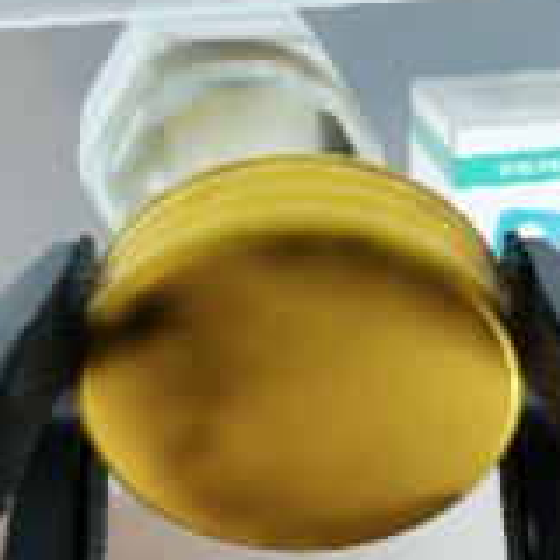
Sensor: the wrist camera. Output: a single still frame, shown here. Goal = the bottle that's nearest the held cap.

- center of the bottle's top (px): (248, 207)
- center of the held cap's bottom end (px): (300, 336)
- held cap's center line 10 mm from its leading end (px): (299, 405)
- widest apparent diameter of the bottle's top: 273 px
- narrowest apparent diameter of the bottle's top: 248 px
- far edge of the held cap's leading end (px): (356, 474)
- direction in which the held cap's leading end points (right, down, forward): [-0.03, -0.35, 0.94]
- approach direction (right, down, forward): [-0.22, -0.22, 0.95]
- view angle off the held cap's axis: 38°
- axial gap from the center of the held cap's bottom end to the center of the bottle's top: 32.8 mm
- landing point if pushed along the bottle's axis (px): (251, 206)
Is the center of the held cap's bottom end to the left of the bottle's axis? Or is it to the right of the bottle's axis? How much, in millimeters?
right, 0.4 mm
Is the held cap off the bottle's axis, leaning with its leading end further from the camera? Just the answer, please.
no
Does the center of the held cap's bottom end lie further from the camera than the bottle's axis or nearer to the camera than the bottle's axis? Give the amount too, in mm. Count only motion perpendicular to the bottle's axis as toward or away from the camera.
nearer, 0.1 mm
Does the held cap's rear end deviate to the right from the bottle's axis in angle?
no
